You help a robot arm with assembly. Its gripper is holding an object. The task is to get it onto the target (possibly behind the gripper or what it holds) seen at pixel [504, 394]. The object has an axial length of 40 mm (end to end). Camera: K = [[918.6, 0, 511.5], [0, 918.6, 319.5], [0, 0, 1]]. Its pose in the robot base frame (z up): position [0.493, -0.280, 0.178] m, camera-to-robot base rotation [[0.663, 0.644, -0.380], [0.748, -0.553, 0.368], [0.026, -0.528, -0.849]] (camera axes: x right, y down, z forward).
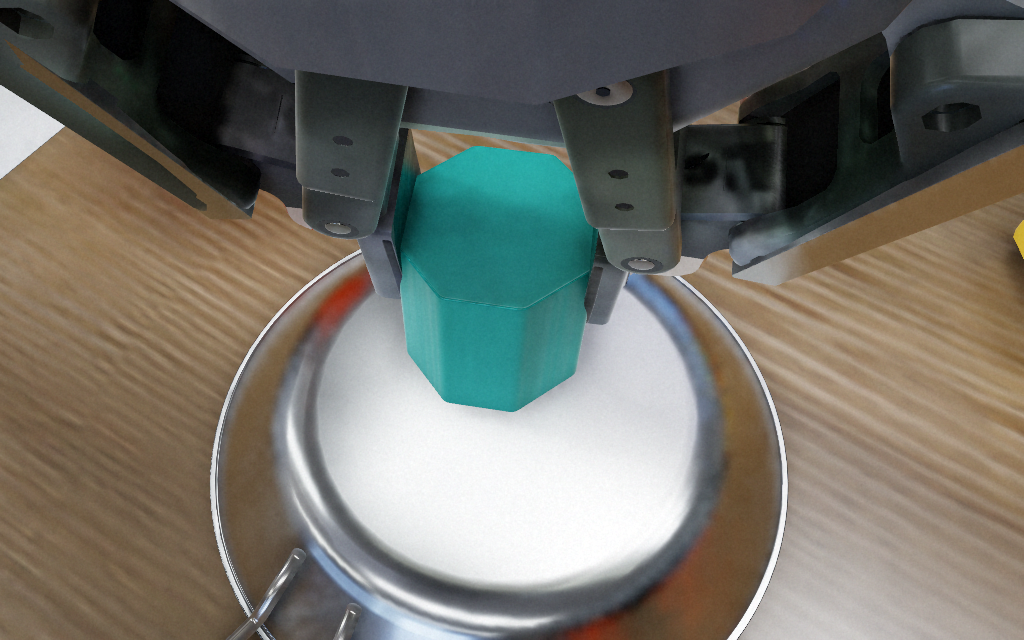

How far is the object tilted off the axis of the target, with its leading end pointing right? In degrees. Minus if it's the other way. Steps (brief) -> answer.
Leading end at [495, 334]
30 mm back along its center line: [499, 255]
If it were straight, that would be at [497, 255]
The difference has a component of 2.1 px right
At about 5.13 px/mm, that's 2.1 / 5.13 = 0.4 mm
Its upper end leans asin(0.4 / 30) = 1° that way, so its leading end points left
Final answer: -1
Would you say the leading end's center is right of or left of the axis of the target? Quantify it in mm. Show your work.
Leading end at [495, 334], target at [504, 394]
Gap along the axis ≈ 3.0 mm
Pushed straight on, it lands at [495, 341]
Its miss has a component of 10.4 px left
Scale that way ≈ 4.51 px/mm
Offset = 10.4 / 4.51 = 2.3 mm
Final answer: 2.3 mm left
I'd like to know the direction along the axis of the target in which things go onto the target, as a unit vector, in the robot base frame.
[0.00, 0.00, -1.00]
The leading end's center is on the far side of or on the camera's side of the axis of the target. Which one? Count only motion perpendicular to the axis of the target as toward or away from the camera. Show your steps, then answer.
Leading end at [495, 334], target at [504, 394]
Gap along the axis ≈ 3.0 mm
Pushed straight on, it lands at [495, 341]
Its miss has a component of 52.9 px away from the camera
Scale that way ≈ 3.95 px/mm
Offset = 52.9 / 3.95 = 13.4 mm
Final answer: far side
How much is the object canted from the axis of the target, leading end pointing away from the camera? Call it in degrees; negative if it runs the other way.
0
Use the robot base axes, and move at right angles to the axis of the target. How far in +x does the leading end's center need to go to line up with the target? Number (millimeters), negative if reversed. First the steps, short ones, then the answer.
Move right ≈ 2.3 mm, along [0.68, 0.73, 0.00]
Move away from the camera ≈ -13.4 mm, along [-0.73, 0.68, 0.00]
x: 2.3 × 0.68 + -13.4 × -0.73 = 11.3 mm
Final answer: 11.3
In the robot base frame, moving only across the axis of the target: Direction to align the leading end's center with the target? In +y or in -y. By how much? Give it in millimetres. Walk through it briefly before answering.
Move right ≈ 2.3 mm, along [0.68, 0.73, 0.00]
Move away from the camera ≈ -13.4 mm, along [-0.73, 0.68, 0.00]
y: 2.3 × 0.73 + -13.4 × 0.68 = -7.4 mm
Final answer: 7.4 mm -y
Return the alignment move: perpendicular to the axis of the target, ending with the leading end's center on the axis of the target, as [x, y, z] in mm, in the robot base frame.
[11.4, -7.4, 0.0]
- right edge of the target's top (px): [712, 401]
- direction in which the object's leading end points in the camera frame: [-0.04, 0.53, 0.85]
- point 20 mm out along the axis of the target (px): [506, 348]
